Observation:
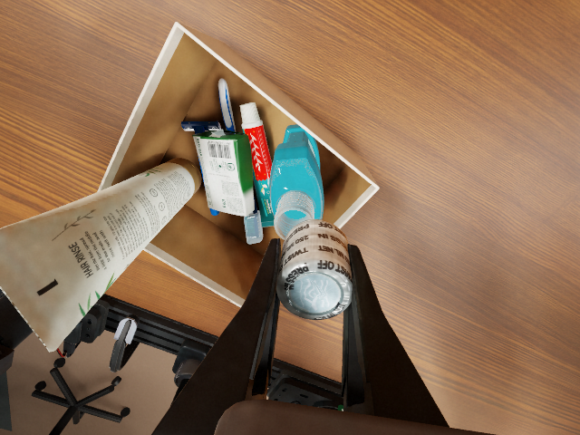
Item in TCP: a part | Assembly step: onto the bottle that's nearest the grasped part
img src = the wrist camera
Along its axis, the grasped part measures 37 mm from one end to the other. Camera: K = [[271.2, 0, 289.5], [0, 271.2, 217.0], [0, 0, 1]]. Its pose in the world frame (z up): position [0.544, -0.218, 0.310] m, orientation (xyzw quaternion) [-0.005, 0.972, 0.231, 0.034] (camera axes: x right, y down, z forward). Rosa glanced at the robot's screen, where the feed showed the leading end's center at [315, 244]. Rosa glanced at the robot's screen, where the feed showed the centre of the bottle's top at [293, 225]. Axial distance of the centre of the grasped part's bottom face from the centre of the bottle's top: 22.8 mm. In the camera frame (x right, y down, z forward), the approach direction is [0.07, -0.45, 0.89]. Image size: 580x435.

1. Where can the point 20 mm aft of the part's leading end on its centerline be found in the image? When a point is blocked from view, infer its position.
[314, 268]

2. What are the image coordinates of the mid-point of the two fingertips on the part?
[316, 250]

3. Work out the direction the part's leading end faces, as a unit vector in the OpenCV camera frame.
[0.10, -0.45, 0.89]

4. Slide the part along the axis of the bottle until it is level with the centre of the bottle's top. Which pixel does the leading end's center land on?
[315, 223]

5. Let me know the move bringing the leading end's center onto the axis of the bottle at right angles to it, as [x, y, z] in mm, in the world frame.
[12.7, 1.8, 0.0]

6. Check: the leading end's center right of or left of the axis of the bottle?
Right

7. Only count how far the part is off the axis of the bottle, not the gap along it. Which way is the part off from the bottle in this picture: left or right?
right

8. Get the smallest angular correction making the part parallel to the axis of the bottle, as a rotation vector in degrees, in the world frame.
[0, -2, 0]

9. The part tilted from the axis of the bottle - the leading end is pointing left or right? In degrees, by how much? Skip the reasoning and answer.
2° right

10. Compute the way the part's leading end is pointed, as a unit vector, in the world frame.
[-0.03, -0.01, -1.00]

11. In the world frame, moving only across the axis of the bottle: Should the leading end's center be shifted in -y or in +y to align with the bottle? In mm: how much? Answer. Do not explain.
1.8 mm +y
